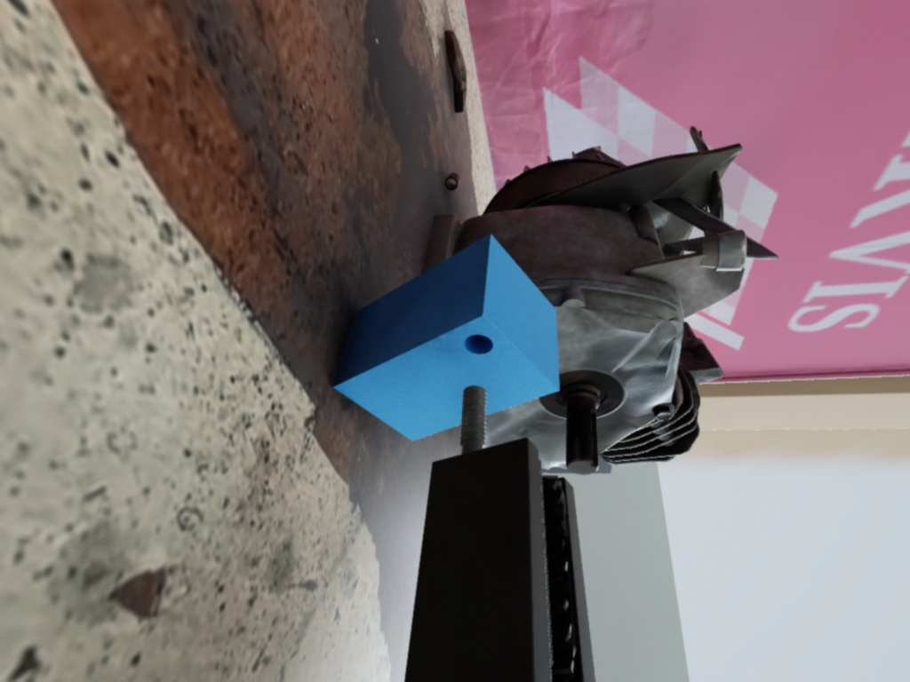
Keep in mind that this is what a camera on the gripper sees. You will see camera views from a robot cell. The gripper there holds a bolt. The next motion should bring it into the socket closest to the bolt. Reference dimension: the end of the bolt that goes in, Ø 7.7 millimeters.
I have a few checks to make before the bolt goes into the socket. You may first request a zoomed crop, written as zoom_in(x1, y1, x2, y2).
zoom_in(390, 320, 580, 510)
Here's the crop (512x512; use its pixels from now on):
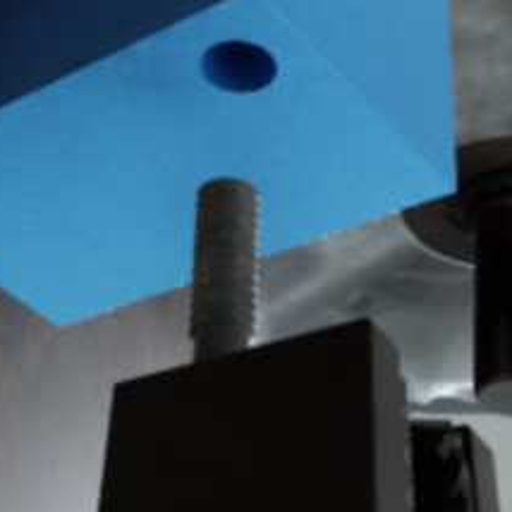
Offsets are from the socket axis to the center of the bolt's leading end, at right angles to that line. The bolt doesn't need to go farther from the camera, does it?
No, it doesn't.
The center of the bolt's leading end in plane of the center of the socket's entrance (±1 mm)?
no
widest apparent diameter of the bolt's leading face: 64 px
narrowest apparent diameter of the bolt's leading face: 38 px
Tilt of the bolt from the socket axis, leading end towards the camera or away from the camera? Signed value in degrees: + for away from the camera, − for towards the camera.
1
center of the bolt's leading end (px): x=228, y=196
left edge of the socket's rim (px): x=199, y=63
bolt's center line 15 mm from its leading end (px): x=223, y=302
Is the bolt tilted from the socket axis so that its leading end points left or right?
left
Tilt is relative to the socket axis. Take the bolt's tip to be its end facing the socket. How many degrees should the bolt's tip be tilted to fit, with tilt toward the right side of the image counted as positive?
2°
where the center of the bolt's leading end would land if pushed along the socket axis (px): x=236, y=111
